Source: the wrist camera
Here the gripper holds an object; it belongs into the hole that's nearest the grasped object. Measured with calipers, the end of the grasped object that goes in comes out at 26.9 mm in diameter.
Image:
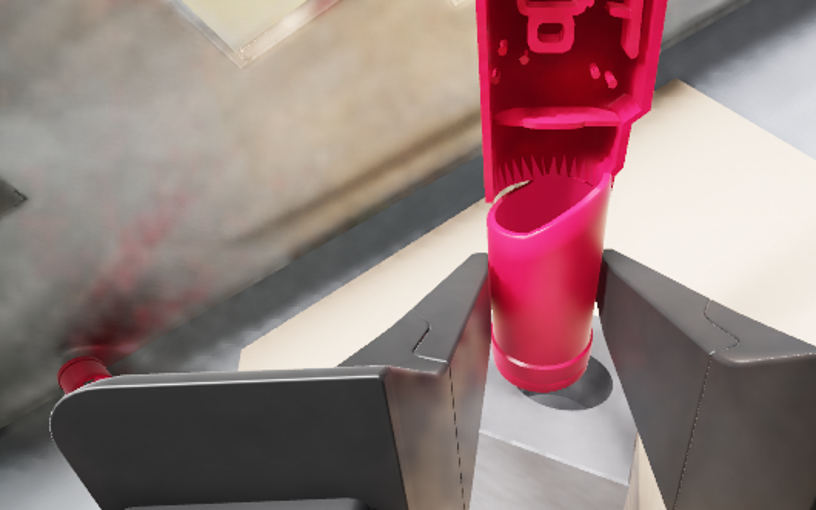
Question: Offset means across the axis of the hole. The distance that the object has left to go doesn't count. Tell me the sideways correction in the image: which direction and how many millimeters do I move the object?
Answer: Right, 6.5 mm
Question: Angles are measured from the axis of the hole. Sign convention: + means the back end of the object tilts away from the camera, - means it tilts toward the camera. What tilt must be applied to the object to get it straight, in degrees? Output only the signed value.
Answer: +14
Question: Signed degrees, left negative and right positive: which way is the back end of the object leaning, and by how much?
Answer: -3°
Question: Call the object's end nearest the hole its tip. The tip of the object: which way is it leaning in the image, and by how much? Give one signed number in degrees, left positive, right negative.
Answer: -3°
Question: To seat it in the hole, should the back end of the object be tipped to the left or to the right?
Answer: right
